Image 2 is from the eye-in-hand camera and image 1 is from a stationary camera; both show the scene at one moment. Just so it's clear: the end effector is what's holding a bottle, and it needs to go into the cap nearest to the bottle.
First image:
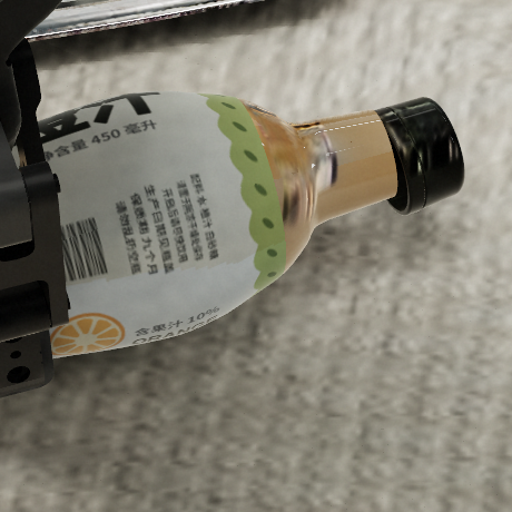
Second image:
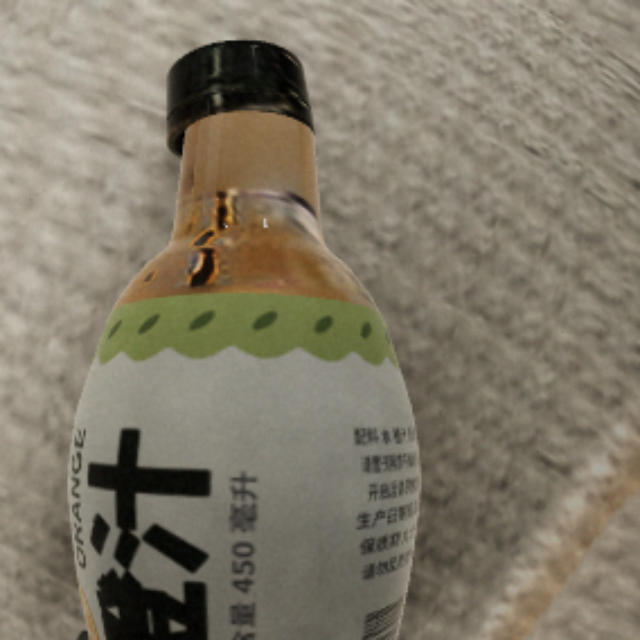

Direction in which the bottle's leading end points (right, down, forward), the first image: [0.94, -0.26, 0.24]
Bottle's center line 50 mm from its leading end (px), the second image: (245, 373)

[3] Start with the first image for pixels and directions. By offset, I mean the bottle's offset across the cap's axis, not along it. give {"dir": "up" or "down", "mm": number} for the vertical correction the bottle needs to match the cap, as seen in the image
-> {"dir": "down", "mm": 3.5}

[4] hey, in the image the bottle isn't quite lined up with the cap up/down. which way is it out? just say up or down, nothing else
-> up
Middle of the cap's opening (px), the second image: (240, 140)

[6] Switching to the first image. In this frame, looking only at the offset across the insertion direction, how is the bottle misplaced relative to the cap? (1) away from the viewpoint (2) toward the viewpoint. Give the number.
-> 2

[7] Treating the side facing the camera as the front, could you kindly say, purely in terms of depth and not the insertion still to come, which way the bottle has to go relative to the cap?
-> Toward the back

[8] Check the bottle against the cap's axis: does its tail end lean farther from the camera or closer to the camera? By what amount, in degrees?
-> Farther, 3°

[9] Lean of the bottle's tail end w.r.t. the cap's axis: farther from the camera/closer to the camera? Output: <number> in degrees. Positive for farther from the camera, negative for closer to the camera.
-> 3
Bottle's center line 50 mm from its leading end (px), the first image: (216, 197)
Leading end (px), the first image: (381, 152)

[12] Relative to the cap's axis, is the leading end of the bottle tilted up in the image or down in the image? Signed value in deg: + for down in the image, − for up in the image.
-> 4

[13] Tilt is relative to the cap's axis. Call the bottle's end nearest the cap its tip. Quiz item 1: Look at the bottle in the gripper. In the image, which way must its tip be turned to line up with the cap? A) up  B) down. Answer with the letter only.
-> A
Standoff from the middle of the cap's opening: 2.0 mm
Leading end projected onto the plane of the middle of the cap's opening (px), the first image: (388, 150)
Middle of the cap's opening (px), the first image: (386, 164)
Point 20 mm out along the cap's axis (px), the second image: (248, 226)
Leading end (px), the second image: (249, 136)
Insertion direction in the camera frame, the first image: [0.90, -0.33, 0.29]
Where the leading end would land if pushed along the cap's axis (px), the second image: (248, 128)
